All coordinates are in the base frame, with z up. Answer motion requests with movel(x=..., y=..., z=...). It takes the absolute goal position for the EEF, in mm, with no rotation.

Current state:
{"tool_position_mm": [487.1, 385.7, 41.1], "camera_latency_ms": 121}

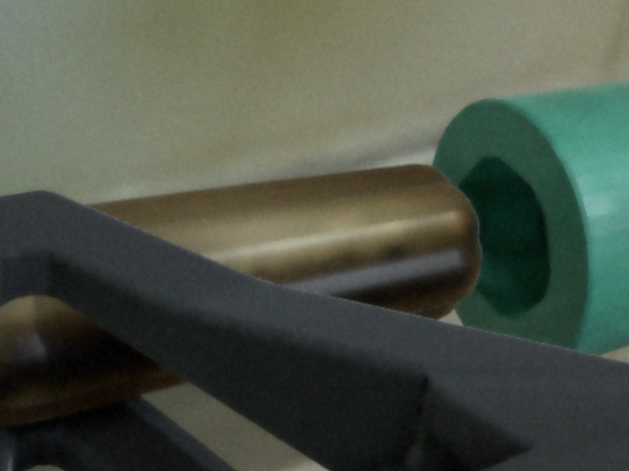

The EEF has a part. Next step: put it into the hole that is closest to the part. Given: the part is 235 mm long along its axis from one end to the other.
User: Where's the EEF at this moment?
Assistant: [487.1, 385.7, 41.1]
